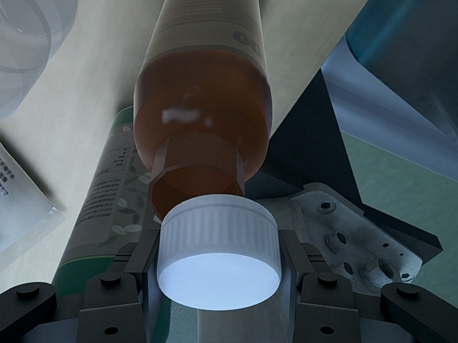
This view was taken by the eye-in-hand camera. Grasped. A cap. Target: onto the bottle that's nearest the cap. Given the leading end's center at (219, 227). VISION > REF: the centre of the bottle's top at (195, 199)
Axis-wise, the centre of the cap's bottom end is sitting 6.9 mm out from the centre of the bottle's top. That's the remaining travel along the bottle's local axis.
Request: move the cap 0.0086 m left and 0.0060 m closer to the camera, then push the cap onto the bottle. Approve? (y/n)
No. Tilt the cap's rear end 7.1° closer to the camera, pivoting on its leading end. Then make that move, and push it straight on.
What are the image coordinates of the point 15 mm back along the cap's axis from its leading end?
(219, 267)
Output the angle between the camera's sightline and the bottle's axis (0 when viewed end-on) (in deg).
44.9
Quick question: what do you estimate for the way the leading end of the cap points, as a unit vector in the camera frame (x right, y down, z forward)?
[-0.01, -0.75, 0.67]
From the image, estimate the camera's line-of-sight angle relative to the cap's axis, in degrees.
55.6
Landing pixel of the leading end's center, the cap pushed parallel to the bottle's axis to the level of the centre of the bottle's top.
(219, 213)
